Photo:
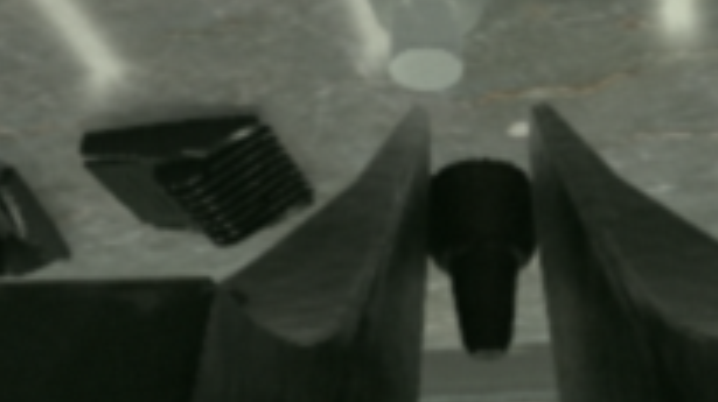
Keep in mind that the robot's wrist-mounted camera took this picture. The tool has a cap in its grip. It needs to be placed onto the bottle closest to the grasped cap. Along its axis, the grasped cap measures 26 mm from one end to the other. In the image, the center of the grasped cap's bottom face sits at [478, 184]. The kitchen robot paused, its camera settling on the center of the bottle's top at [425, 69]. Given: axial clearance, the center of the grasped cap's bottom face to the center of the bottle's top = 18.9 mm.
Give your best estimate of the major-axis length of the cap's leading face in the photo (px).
103
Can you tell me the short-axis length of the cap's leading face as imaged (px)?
52
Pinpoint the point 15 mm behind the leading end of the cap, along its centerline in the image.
[483, 280]
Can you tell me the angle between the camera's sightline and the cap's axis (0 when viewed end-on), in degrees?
60
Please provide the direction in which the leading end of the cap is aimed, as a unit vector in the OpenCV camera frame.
[-0.03, -0.77, 0.64]
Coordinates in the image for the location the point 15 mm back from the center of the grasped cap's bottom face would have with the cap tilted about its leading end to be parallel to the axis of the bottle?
[480, 281]
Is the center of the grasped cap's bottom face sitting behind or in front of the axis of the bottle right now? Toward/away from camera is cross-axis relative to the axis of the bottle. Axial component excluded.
Behind
